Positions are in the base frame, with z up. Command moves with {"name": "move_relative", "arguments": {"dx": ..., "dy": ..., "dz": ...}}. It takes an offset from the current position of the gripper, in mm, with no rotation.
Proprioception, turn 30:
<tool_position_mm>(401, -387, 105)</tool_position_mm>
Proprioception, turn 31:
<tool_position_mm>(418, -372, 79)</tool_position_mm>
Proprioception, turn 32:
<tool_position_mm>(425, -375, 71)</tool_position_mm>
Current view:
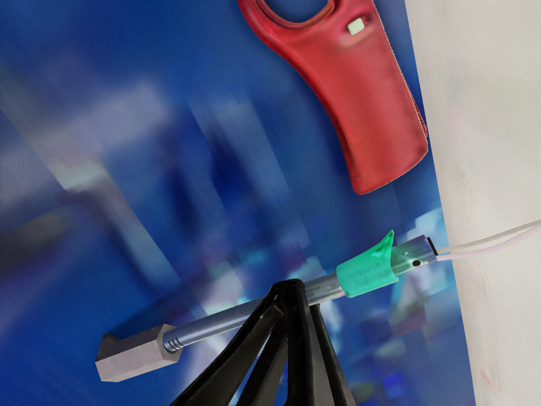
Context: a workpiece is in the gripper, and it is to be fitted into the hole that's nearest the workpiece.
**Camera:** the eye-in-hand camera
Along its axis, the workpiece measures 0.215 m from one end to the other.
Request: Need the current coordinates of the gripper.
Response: (425, -375, 71)

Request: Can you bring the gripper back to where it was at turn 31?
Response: {"name": "move_relative", "arguments": {"dx": -7, "dy": 3, "dz": 8}}
